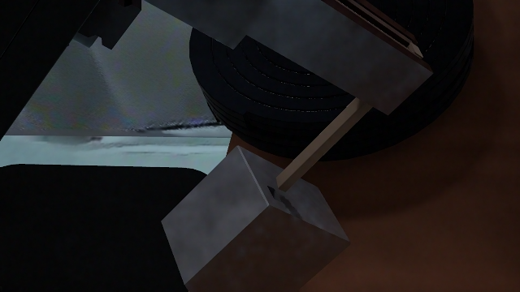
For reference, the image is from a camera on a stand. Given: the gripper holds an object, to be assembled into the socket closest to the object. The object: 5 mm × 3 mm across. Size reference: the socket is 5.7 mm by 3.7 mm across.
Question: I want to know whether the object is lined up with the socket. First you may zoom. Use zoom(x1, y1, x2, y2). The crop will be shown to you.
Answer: zoom(240, 110, 350, 220)
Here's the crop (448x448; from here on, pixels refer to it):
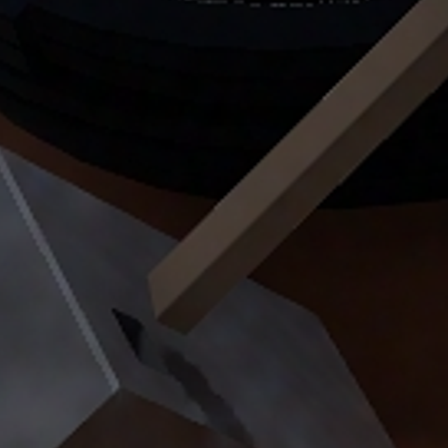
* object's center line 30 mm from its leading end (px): [441, 30]
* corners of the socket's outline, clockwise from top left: [110, 306], [142, 322], [172, 378], [139, 363]
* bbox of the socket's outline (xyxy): [110, 306, 172, 378]
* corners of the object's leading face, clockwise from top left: [146, 273], [178, 288], [188, 337], [156, 321]
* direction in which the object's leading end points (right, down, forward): [-0.60, 0.64, 0.47]
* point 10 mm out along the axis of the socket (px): [238, 249]
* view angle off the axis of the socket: 71°
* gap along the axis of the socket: 2.2 mm
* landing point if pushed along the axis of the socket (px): [146, 325]
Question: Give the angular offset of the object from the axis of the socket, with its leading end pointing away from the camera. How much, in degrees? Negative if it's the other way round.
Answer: 11
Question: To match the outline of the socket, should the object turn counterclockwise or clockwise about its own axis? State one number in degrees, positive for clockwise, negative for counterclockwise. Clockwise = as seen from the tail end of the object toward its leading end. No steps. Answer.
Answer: -13
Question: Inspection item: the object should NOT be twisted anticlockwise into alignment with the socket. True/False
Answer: False
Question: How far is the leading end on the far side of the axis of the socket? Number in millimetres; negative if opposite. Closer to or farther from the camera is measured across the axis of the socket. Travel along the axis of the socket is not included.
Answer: 3.6
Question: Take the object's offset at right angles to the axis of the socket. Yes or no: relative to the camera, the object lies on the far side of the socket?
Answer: Yes
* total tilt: 11°
